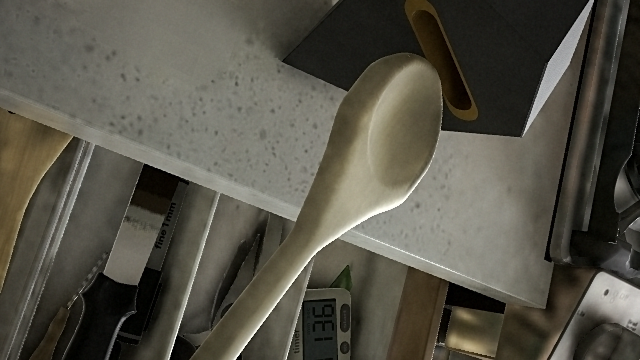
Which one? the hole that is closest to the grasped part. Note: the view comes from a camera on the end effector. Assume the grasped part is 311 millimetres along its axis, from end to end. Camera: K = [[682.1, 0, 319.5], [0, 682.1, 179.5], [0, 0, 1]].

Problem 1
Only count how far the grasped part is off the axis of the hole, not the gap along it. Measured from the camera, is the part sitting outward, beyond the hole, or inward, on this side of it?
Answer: Outward

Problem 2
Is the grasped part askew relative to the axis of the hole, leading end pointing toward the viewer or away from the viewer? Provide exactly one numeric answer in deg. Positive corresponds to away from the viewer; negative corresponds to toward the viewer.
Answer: 8.9

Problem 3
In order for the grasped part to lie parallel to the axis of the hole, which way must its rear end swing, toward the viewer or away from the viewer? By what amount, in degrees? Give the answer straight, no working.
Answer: Away, 8.9°

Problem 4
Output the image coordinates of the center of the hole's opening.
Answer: (442, 62)

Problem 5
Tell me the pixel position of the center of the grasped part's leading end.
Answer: (433, 74)

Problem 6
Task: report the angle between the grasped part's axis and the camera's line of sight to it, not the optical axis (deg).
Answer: 43.2°

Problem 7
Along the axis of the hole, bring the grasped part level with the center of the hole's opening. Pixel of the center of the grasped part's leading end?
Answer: (440, 65)

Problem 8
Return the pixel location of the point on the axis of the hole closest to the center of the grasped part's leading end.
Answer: (435, 72)

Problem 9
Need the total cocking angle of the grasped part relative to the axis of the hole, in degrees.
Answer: 8.9°
